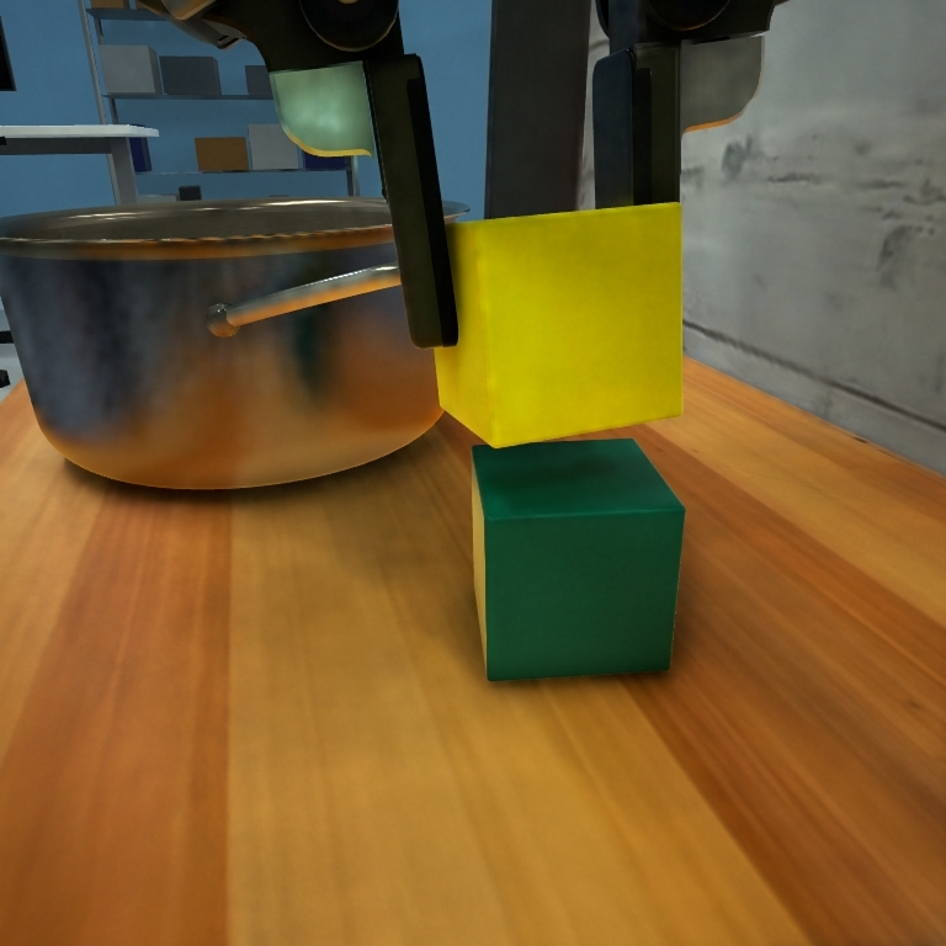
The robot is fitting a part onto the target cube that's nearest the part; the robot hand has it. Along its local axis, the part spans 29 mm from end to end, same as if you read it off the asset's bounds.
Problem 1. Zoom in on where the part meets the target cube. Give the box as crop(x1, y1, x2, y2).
crop(320, 120, 740, 540)
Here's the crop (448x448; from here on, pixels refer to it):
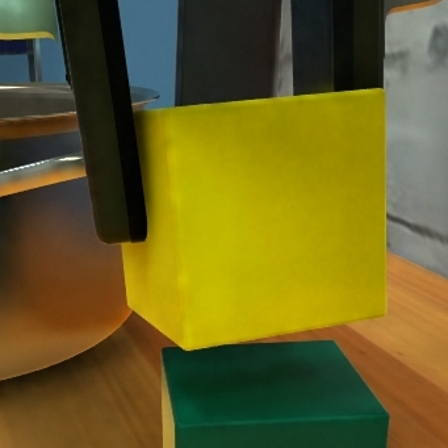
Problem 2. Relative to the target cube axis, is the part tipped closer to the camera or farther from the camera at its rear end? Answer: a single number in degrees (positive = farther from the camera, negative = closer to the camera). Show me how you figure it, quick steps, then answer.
If it were straight, the part would be seen about 71° from end-on
It's seen about 76° from end-on
Its rear end leans 76 - 71 = 5° farther from the camera, so its lower end points closer to the camera
So: 5
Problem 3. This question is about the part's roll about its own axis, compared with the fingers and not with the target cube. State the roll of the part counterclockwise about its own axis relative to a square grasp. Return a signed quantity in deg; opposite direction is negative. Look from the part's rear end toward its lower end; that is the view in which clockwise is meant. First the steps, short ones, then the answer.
Across its lower end, its midline runs from (152, 327) to (336, 297)
Square in the fingers, that would run from (148, 323) to (344, 301)
So it's rolled about 11° counterclockwise
So: 11
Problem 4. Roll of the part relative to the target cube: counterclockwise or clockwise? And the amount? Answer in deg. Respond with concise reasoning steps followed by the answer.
Across its lower end, its midline runs from (152, 327) to (336, 297)
Matched to the target cube, that would run from (148, 322) to (345, 302)
So it's rolled about 13° counterclockwise
So: 13 deg counterclockwise
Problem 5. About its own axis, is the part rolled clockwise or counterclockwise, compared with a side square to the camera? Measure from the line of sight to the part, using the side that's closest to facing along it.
Counterclockwise
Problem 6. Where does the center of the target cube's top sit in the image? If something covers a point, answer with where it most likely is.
(264, 376)
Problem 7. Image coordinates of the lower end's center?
(247, 312)
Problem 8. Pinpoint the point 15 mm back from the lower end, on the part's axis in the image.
(241, 208)
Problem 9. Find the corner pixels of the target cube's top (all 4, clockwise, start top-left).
(159, 345), (335, 337), (393, 414), (174, 425)
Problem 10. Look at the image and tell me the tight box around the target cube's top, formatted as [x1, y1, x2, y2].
[159, 337, 393, 425]
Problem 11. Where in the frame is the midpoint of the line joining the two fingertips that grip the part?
(226, 222)
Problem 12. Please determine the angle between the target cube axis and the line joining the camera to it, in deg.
67
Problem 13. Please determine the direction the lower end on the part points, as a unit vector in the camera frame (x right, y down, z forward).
[0.09, 0.95, 0.31]
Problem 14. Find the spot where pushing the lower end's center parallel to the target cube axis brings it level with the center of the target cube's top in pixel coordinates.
(245, 375)
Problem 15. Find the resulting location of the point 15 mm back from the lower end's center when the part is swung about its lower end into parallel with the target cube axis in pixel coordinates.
(249, 209)
